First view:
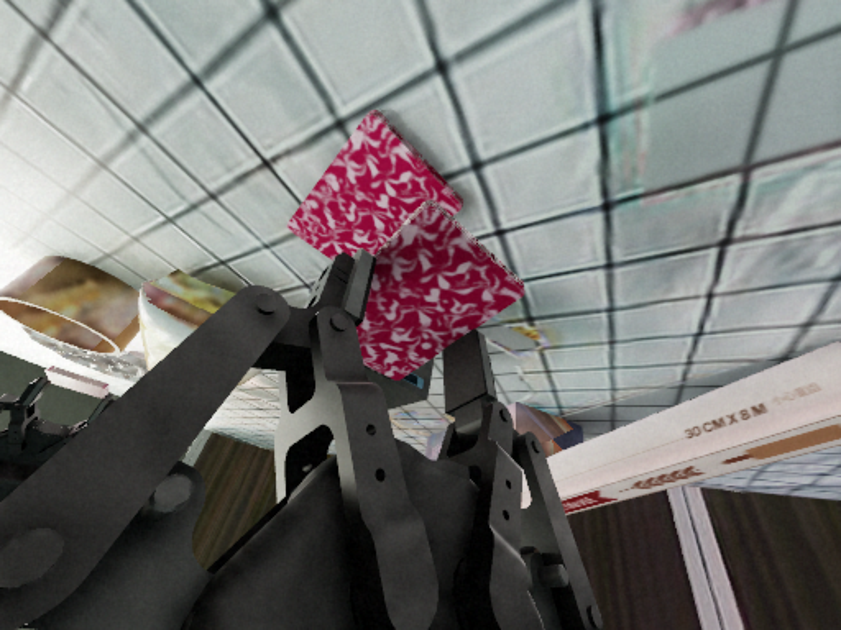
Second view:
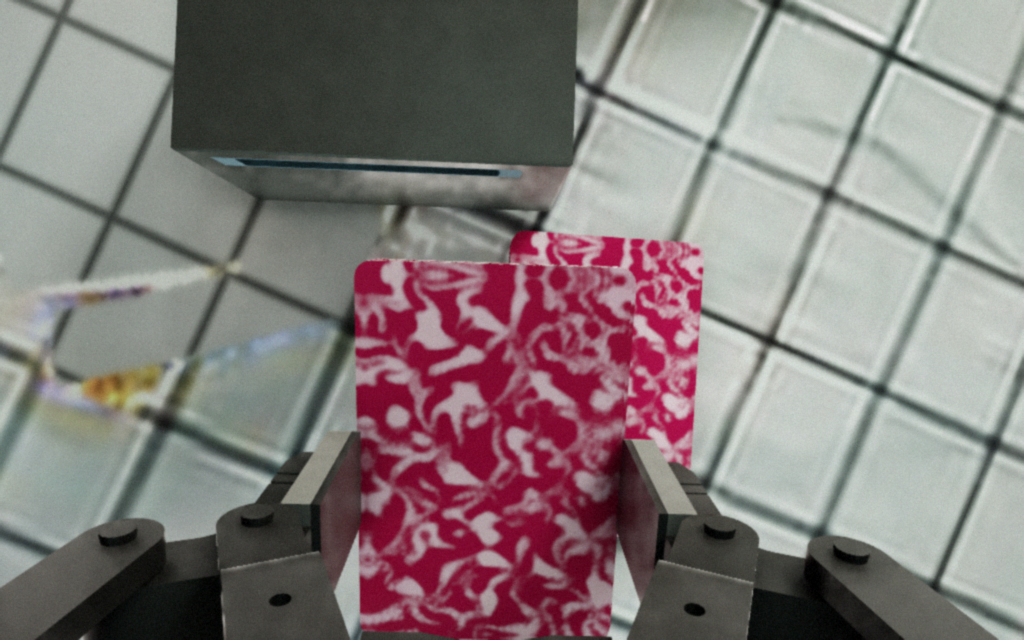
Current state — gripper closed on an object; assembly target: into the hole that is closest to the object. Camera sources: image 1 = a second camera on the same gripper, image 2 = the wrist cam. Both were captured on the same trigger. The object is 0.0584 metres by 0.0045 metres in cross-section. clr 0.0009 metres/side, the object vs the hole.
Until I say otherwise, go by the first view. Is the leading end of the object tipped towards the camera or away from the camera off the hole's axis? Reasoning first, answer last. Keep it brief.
If it were straight, the object would be seen about 34° from end-on
It's seen about 45° from end-on
Its rear end leans 45 - 34 = 11° away from the camera, so its leading end points towards the camera
=> Towards
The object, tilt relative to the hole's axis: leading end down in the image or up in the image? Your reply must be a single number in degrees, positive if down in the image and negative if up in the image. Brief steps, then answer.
Leading end at (354,356)
50 mm back along its center line: (417,304)
If it were straight, that would be at (414,325)
The difference has a component of 18.8 px up in the image
At about 2.3 px/mm, that's 18.8 / 2.3 = 8.2 mm
Its rear end leans asin(8.2 / 50) = 9° that way, so its leading end points down in the image
=> +9
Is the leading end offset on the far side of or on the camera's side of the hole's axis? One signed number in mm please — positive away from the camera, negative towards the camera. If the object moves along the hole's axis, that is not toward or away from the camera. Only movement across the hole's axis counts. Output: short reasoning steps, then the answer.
The first view: leading end at (354,356), hole at (383,363)
The second view: leading end at (497,261), hole at (370,167)
Let g be the gap along the axis, d the offset away from the first view's camera, and s the offset downward in the first view
s ≈ -10.7 mm
In the first view it looks -12.6 mm out along the axis: 0.61 g + 0.79 d + 0.03 s = -12.6
In the second view it looks 16.9 mm out along the axis: 0.97 g + 0.19 d - 0.12 s = 16.9
Solving: g = 22.6 mm, d = -33.0 mm
=> -33.0
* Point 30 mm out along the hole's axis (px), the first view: (412,350)
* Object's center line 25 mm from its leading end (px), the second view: (493,376)
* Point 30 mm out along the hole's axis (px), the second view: (365,296)
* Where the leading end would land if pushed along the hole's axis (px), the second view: (501,154)
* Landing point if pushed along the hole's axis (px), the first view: (335,367)
